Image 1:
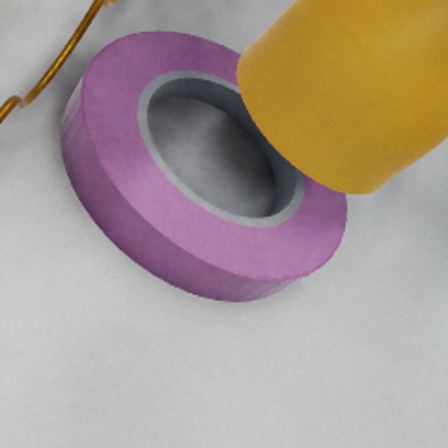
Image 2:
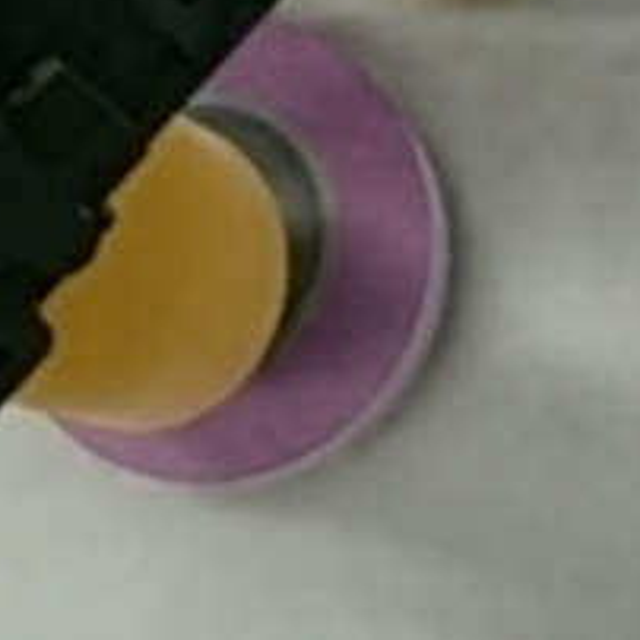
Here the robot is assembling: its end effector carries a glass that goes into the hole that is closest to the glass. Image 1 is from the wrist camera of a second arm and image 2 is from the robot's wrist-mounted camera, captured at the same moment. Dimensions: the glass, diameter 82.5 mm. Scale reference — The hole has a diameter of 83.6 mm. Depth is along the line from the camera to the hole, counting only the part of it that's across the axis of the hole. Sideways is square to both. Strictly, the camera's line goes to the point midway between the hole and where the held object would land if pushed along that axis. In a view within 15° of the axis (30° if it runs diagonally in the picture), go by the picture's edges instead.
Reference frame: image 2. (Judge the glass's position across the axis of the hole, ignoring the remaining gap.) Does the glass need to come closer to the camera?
No.
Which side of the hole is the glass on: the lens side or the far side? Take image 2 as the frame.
the lens side
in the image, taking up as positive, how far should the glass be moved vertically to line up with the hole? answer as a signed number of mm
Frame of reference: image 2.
+16 mm
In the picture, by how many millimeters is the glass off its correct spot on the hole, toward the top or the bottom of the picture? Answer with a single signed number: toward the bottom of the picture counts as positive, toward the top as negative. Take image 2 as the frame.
+16 mm
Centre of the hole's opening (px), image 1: (225, 144)
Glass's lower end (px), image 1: (318, 114)
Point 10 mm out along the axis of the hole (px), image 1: (234, 135)
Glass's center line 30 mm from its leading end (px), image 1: (354, 83)
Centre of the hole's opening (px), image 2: (194, 230)
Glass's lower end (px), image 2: (139, 267)
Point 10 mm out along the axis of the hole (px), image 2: (183, 224)
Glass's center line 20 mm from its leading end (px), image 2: (109, 255)
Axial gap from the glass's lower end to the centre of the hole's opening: 54 mm
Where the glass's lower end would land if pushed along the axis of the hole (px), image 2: (204, 292)
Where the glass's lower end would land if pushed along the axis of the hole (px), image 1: (260, 164)
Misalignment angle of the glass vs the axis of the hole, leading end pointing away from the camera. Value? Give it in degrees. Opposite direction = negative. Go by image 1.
+1
